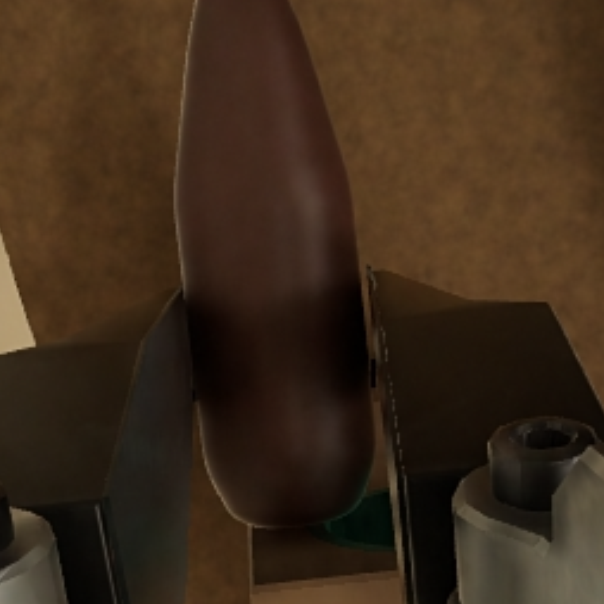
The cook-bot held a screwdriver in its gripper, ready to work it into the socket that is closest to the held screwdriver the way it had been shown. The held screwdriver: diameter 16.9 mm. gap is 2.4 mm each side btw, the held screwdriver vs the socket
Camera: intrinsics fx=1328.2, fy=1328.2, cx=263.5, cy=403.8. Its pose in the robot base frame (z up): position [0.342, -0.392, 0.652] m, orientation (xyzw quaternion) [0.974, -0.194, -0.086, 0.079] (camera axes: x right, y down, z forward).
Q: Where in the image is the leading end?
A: (297, 518)
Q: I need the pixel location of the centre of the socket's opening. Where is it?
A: (436, 513)
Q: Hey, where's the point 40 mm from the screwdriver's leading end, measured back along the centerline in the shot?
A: (252, 104)
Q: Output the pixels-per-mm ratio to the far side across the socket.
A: 2.8
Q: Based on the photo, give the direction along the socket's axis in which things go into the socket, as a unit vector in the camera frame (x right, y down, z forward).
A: [0.11, 0.98, 0.17]
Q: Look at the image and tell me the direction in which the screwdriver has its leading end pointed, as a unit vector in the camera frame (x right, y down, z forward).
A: [0.11, 0.99, 0.12]
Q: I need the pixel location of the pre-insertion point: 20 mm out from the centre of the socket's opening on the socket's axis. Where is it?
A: (418, 307)
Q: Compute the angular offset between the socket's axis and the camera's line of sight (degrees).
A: 74.7 degrees
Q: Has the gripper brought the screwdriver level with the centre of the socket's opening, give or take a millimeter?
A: Yes
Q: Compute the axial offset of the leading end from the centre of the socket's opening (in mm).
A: 0.5 mm
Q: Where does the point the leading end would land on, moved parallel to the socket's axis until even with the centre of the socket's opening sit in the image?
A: (297, 522)
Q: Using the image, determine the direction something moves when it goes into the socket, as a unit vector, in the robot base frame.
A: [-0.29, -0.96, 0.00]
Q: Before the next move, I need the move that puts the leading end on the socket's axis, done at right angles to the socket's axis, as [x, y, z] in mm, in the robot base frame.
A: [12.9, -4.0, -0.2]
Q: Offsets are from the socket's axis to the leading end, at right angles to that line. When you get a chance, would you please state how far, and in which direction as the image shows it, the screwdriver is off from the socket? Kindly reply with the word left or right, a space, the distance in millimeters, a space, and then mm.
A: left 13.5 mm
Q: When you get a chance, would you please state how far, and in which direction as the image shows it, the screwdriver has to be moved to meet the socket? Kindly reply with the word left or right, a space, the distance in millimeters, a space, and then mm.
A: right 13.5 mm
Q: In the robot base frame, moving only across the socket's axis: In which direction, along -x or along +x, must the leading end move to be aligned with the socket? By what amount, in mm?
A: +x, 12.9 mm
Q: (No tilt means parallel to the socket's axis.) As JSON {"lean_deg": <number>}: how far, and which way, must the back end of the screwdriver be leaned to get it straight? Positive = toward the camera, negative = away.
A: {"lean_deg": 2.9}
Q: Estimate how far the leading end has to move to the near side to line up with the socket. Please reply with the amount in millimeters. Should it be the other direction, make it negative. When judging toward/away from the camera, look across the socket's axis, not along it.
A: 1.0
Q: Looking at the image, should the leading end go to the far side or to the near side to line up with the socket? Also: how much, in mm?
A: Near side, 1.0 mm
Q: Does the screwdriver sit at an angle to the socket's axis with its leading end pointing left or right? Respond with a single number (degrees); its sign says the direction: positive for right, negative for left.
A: 0.3
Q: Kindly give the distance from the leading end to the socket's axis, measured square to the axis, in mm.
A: 13.5 mm
